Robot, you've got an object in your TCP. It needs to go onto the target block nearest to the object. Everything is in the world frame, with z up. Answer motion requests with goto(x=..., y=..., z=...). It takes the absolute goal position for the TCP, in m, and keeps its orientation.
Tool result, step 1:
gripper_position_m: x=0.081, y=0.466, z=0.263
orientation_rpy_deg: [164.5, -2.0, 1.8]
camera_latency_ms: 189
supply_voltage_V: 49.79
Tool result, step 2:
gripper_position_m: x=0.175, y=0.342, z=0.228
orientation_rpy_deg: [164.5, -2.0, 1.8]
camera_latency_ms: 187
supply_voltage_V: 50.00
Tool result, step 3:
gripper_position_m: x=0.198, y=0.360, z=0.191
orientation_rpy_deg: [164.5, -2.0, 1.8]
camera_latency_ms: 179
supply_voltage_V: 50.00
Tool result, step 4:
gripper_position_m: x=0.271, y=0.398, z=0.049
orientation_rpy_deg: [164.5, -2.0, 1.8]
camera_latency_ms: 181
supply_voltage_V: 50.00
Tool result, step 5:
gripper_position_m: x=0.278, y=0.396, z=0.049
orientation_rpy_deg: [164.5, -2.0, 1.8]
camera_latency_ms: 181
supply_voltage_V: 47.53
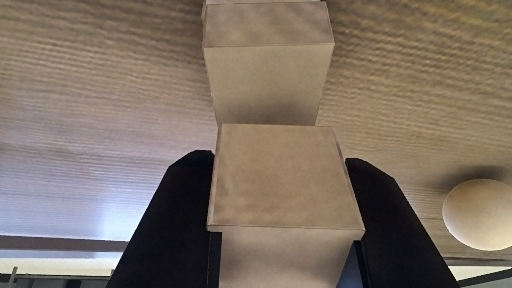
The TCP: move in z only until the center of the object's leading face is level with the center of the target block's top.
goto(x=0.278, y=0.396, z=0.037)
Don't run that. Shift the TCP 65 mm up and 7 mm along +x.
goto(x=0.285, y=0.396, z=0.114)
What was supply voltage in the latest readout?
47.53 V
